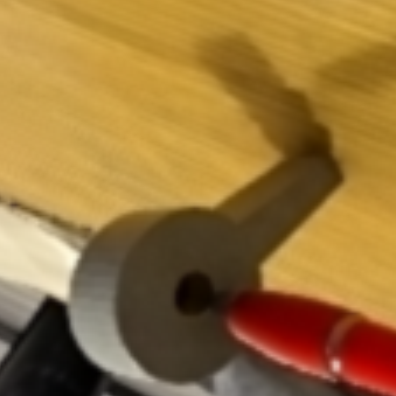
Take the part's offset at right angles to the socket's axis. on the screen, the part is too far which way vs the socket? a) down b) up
a
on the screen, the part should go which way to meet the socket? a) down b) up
b
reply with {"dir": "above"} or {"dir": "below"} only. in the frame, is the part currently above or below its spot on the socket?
{"dir": "below"}
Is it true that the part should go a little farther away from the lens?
Yes
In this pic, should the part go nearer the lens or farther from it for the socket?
Farther
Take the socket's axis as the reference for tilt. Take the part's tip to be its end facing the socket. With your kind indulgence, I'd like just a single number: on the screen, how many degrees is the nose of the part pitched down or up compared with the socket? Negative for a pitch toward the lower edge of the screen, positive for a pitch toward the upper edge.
+6°
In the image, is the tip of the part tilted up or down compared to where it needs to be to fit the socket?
up
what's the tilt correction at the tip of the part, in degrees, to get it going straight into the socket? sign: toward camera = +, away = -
+3°
